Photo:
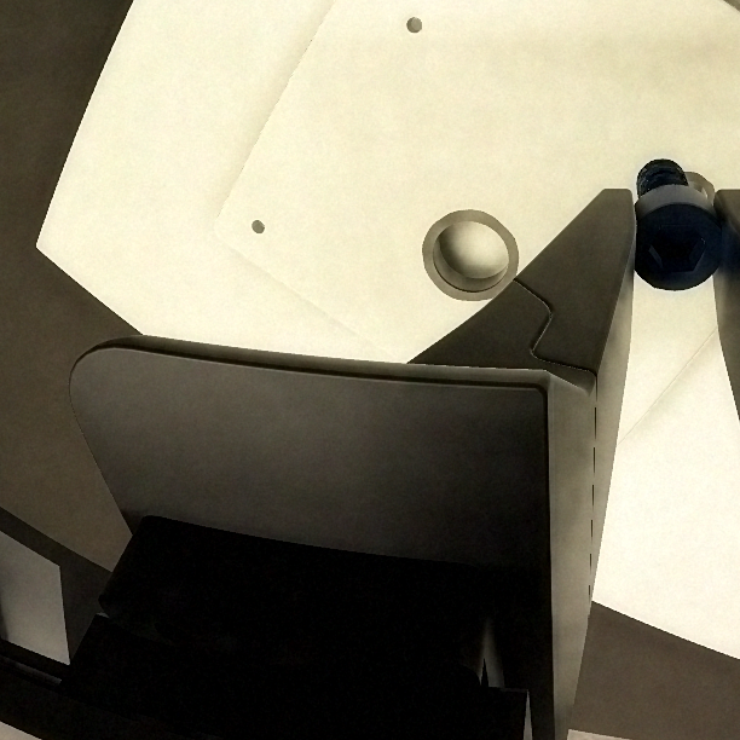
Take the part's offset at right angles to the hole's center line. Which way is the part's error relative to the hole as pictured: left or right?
Left

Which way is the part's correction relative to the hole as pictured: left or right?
Right

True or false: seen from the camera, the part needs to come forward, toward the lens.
False

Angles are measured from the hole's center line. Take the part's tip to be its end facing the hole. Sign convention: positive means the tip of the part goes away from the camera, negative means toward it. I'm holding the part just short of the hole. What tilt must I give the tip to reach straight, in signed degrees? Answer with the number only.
2

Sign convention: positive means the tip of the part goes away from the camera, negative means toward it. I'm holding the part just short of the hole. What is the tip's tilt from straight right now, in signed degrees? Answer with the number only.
-2

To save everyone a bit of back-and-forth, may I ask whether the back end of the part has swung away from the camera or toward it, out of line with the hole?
Away
